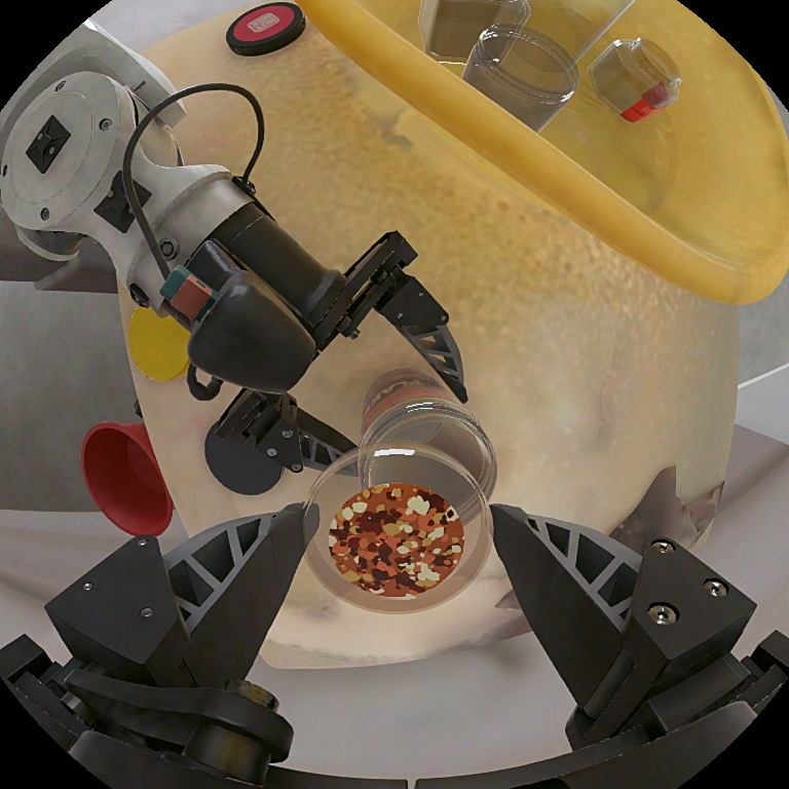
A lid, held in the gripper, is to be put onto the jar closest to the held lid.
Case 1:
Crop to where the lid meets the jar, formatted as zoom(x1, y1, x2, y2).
zoom(170, 390, 520, 740)
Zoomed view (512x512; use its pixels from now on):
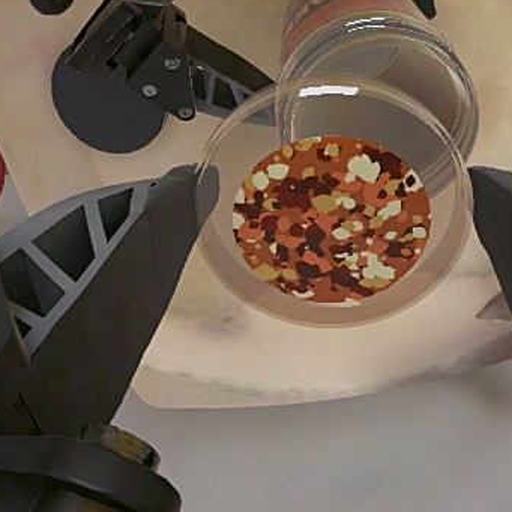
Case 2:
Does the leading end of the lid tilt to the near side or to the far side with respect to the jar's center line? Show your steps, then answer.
If it were straight, the lid would be seen about 35° from end-on
It's seen about 28° from end-on
Its rear end leans 35 - 28 = 7° to the near side, so its leading end points to the far side
Answer: far side
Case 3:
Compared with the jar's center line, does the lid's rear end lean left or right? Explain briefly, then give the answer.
Leading end at [331, 202]
10 mm back along its center line: [331, 222]
If it were straight, that would be at [334, 227]
The difference has a component of 1.4 px left
At about 4.46 px/mm, that's 1.4 / 4.46 = 0.3 mm
Its rear end leans asin(0.3 / 10) = 2° that way, so its leading end points right
Answer: left
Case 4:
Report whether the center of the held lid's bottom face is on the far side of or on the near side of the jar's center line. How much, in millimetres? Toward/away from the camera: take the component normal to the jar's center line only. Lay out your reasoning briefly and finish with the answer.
Leading end at [331, 202], jar at [384, 136]
Gap along the axis ≈ 24.9 mm
Pushed straight on, it lands at [325, 153]
Its miss has a component of 2.7 px to the far side
Scale that way ≈ 3.02 px/mm
Offset = 2.7 / 3.02 = 0.9 mm
Answer: far side, 0.9 mm
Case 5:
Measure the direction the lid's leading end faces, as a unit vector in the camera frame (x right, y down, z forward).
[0.00, -0.09, 1.00]
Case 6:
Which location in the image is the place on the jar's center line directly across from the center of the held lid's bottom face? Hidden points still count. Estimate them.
[401, 182]
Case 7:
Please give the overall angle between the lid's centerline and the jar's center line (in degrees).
8°
